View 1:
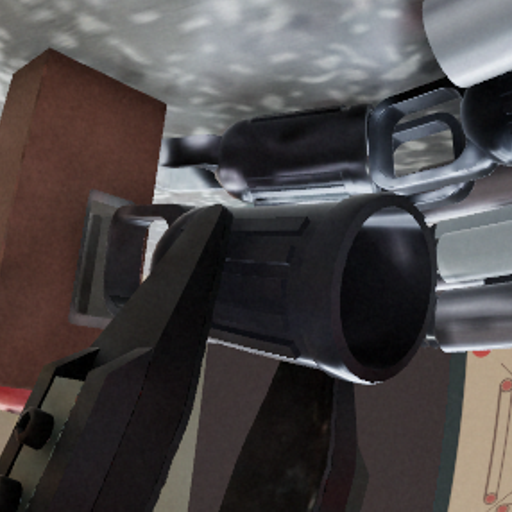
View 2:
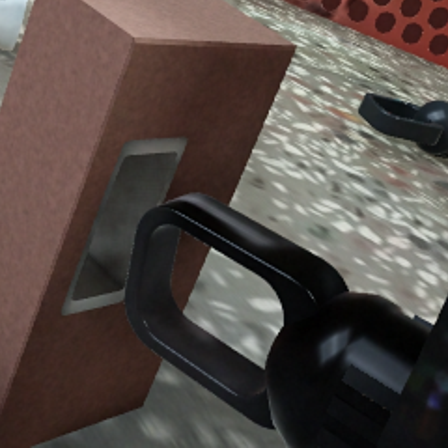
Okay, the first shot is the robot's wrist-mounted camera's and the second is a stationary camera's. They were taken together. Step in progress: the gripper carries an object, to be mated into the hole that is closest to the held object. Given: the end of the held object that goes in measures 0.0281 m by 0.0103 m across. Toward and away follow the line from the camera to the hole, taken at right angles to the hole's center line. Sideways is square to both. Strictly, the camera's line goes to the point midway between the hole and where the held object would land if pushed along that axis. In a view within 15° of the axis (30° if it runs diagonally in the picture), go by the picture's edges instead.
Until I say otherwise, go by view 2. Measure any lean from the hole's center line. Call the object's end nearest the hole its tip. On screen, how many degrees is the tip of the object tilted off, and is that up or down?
9°, down
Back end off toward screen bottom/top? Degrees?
Toward screen top, 9°
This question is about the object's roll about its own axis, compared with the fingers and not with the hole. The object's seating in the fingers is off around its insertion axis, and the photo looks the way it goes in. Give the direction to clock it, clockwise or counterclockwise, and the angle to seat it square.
clockwise, 27°
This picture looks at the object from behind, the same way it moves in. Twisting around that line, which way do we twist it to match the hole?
Clockwise.
